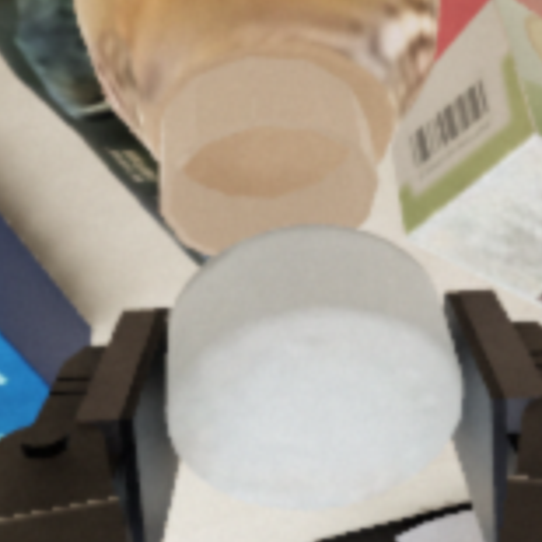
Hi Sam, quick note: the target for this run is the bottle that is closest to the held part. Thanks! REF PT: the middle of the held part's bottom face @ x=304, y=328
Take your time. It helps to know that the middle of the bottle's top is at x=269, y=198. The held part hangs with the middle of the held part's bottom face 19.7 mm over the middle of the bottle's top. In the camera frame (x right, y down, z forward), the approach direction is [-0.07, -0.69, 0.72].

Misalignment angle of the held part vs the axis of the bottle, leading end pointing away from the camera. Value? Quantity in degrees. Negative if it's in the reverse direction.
+10
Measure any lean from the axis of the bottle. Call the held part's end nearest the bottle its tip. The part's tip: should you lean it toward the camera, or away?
toward
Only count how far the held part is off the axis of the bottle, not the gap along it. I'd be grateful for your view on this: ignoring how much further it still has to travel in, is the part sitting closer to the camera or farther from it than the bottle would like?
farther
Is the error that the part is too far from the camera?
Yes
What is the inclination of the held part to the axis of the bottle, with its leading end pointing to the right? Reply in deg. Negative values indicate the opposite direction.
-1
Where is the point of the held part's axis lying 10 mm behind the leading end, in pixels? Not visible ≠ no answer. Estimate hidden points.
x=311, y=381
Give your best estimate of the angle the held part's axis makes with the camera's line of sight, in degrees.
45
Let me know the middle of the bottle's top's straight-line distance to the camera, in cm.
16.4 cm
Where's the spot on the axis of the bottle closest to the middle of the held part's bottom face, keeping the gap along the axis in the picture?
x=278, y=304
